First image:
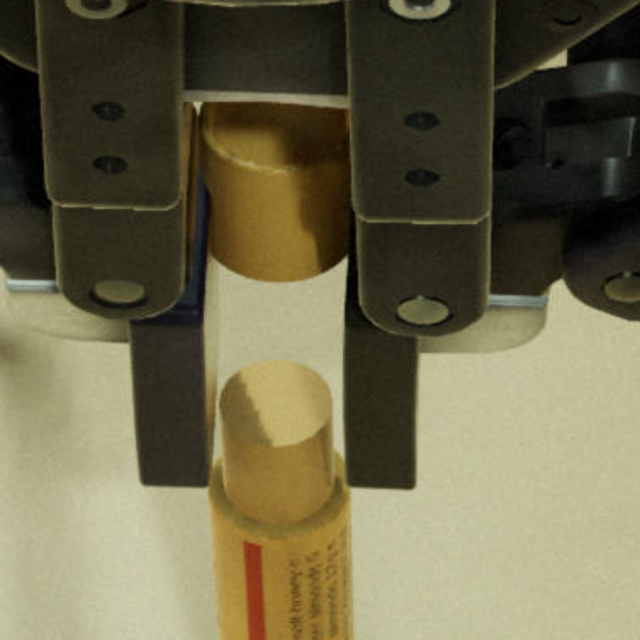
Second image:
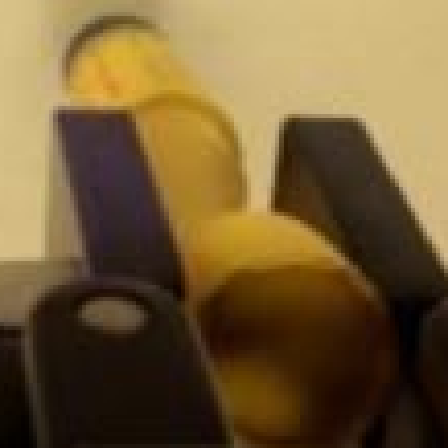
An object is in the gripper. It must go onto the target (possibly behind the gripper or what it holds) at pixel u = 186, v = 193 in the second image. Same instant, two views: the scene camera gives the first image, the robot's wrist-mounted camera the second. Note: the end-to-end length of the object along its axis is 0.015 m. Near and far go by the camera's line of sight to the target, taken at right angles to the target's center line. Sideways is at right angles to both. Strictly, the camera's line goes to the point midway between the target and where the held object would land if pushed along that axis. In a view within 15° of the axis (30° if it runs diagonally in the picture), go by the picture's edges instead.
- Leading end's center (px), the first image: (279, 228)
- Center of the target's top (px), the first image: (275, 402)
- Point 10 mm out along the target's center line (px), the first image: (272, 339)
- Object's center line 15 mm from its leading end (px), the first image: (279, 116)
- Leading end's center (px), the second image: (251, 304)
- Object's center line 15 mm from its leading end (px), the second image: (293, 357)
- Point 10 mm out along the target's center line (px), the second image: (201, 221)
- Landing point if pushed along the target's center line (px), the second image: (199, 211)
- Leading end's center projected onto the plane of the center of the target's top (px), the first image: (287, 415)

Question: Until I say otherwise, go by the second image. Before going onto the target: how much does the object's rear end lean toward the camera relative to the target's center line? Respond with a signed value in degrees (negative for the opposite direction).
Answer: 2

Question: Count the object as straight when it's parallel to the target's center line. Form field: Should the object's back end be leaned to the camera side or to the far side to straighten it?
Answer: The back end should be leaned 2° to the far side.

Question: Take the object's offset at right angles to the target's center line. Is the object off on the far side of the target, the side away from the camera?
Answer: Yes

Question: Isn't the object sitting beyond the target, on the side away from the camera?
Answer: Yes

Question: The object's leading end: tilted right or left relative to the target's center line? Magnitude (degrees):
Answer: Left, 3 deg

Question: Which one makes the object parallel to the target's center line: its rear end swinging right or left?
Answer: Left

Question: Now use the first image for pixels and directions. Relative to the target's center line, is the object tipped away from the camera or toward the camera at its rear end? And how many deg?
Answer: Away, 3 deg

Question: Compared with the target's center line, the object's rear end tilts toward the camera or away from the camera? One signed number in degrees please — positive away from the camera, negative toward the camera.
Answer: 3

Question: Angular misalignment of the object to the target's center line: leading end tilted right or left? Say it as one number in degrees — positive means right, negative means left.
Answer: -2
